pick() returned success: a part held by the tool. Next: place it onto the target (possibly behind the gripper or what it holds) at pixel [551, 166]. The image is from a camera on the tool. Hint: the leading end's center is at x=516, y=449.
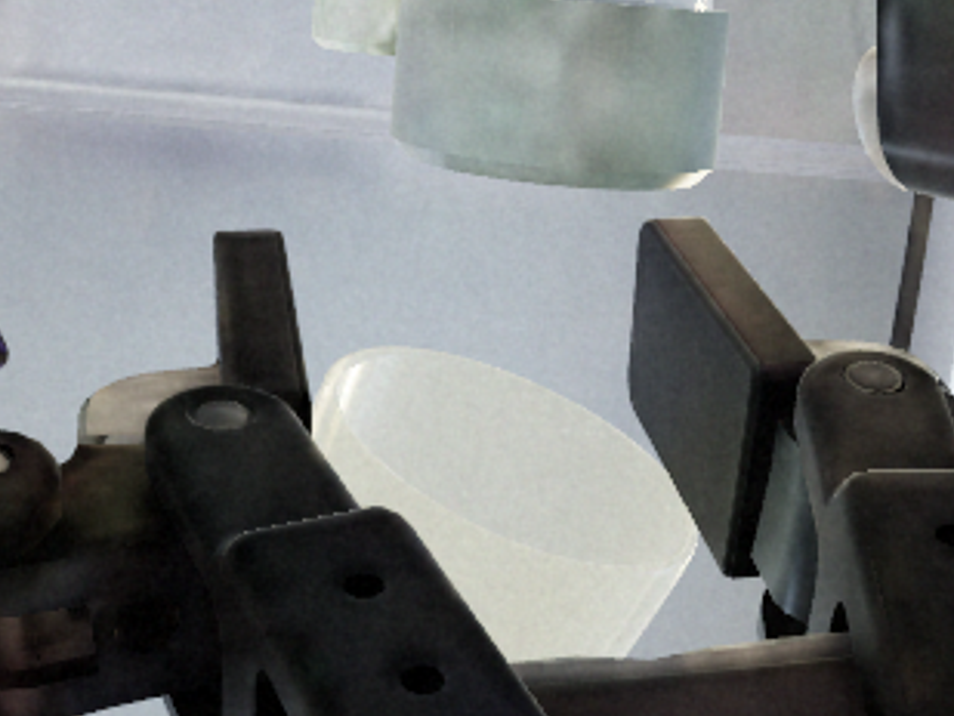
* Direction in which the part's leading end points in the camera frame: [0.35, -0.90, -0.26]
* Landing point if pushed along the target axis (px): x=549, y=144
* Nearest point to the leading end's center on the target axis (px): x=513, y=503
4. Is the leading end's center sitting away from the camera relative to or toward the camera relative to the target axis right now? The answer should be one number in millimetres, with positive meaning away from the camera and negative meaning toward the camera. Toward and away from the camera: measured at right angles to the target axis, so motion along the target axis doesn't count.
15.8
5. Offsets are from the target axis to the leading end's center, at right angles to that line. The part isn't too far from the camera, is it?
Yes, it is.
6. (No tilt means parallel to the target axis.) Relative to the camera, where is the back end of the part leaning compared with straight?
Away from the camera
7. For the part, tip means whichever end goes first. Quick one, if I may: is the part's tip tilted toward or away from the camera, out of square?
Toward
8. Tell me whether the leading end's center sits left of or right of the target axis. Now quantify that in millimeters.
Left, 0.3 mm
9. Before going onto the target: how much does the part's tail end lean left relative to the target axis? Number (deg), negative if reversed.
18
